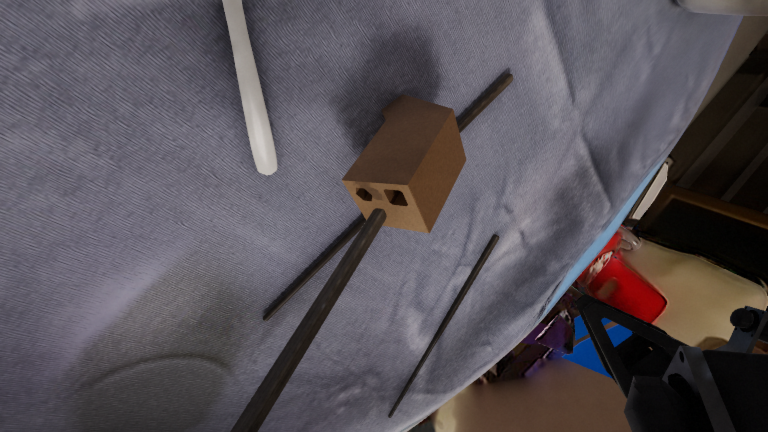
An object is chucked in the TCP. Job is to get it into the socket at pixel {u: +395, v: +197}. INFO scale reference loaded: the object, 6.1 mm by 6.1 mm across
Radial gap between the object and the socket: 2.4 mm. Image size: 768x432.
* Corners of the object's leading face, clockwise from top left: (374, 206), (384, 207), (388, 215), (378, 214)
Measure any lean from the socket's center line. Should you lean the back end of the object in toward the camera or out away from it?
away
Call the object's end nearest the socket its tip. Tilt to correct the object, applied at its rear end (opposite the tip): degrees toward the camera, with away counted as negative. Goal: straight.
-7°
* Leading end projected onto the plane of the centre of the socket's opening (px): (387, 201)
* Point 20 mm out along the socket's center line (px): (376, 229)
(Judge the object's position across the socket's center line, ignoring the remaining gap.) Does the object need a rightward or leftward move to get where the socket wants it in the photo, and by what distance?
Rightward, 2 mm
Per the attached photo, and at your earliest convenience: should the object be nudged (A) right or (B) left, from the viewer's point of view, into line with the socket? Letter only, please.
A
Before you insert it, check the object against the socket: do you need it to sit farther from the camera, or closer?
Closer
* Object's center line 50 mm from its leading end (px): (328, 297)
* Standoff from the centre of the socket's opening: 6 mm
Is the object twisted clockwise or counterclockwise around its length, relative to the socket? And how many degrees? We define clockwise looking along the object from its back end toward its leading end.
Can't tell exactly from this view: probably between 8 degrees clockwise and 26 degrees counterclockwise. A closer look or another angle would help.
